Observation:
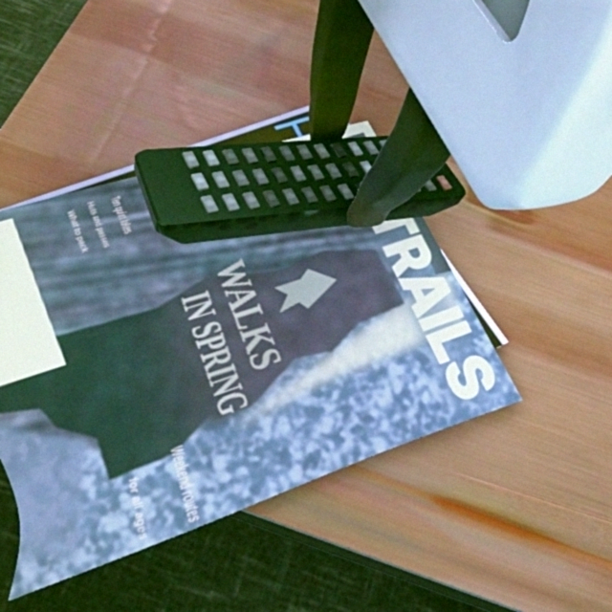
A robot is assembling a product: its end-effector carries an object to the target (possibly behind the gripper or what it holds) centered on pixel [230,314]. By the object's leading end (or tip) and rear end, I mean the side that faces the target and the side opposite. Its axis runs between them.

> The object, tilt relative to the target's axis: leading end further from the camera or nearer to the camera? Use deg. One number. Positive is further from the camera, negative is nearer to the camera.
-11
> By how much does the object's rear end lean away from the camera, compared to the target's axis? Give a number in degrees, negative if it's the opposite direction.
+11
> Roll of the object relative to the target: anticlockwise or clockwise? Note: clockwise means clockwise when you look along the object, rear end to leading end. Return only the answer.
clockwise
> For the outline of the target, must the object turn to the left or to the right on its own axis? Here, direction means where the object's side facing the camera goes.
right
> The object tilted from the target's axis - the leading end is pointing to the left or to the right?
left
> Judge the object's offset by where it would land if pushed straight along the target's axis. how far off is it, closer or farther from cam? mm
farther, 38.7 mm
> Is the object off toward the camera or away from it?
away
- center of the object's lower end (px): (307, 198)
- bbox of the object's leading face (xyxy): [153, 161, 437, 243]
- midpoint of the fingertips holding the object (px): (334, 185)
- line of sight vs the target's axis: 21 degrees
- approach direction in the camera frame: [-0.11, 0.37, 0.92]
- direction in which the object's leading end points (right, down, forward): [-0.28, 0.52, 0.81]
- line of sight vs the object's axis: 45 degrees
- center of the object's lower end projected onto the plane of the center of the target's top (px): (293, 261)
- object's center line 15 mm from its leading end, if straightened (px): (311, 181)
